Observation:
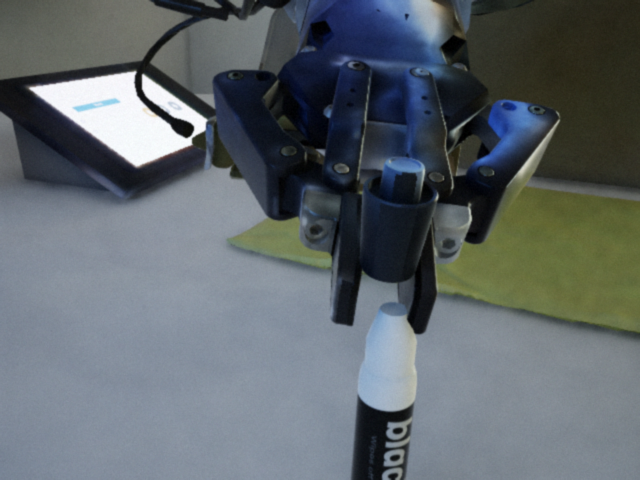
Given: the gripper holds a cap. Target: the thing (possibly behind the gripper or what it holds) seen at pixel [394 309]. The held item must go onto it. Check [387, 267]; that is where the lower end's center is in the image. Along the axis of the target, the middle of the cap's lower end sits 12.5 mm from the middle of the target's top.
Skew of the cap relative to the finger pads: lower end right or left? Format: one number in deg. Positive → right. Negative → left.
+0.7
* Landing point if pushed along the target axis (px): [383, 307]
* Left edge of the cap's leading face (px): [359, 262]
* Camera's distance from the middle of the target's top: 15.7 cm
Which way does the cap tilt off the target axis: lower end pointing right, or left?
Left
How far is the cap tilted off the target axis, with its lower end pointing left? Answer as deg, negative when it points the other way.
+4.1
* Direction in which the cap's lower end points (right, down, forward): [-0.08, 0.85, 0.51]
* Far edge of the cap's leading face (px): [389, 252]
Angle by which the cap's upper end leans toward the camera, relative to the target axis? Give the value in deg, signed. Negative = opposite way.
+8.0
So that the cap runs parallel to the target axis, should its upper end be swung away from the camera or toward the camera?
Away
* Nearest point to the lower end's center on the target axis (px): [398, 268]
